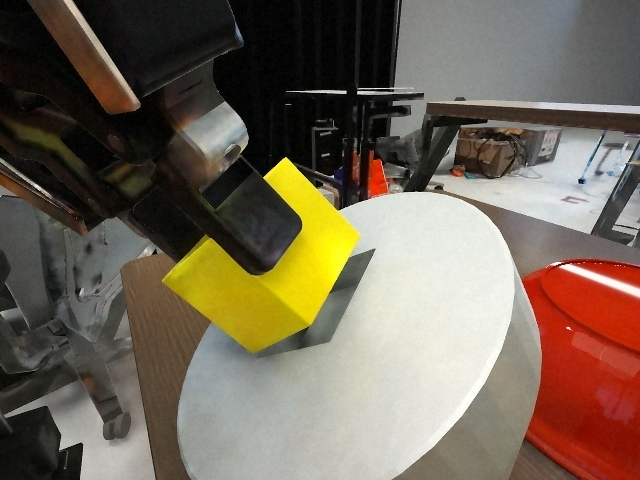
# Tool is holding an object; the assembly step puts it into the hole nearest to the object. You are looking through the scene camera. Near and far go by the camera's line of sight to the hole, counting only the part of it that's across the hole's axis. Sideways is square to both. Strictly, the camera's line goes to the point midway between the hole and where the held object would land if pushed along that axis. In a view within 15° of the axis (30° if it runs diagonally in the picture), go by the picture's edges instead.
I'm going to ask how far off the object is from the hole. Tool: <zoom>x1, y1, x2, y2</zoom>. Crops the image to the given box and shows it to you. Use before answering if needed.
<zoom>200, 230, 440, 470</zoom>
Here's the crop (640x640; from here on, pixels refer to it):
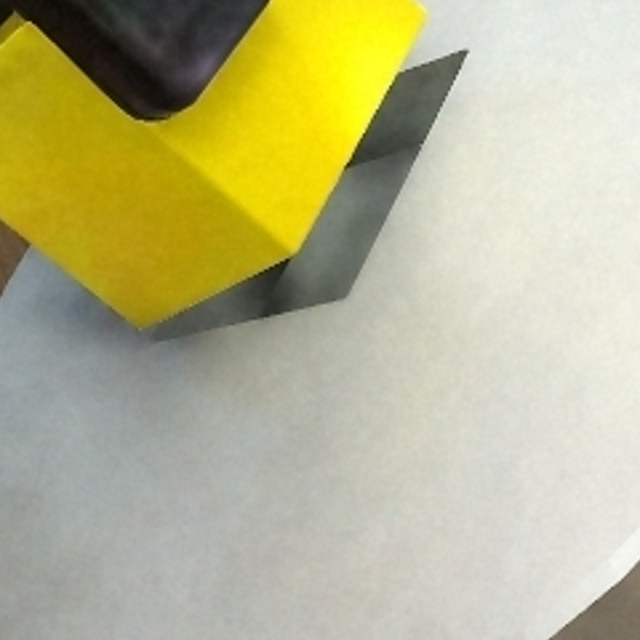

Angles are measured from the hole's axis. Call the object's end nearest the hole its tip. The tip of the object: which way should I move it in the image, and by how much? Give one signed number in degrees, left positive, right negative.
6°

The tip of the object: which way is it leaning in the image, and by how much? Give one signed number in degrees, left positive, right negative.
-6°

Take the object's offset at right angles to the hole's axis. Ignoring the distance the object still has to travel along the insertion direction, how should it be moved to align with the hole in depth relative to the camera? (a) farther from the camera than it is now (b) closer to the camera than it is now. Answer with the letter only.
a

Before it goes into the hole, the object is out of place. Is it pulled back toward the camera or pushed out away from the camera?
Pulled back

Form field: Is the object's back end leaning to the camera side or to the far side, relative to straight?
The back end leans 10° to the far side.

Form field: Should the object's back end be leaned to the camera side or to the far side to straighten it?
The back end should be leaned 10° to the camera side.
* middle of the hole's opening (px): (315, 189)
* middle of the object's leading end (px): (290, 167)
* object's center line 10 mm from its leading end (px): (236, 116)
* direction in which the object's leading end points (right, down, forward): [0.67, 0.68, 0.29]
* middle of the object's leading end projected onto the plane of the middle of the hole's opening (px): (315, 197)
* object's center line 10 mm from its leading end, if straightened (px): (246, 114)
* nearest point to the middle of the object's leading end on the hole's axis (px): (290, 159)
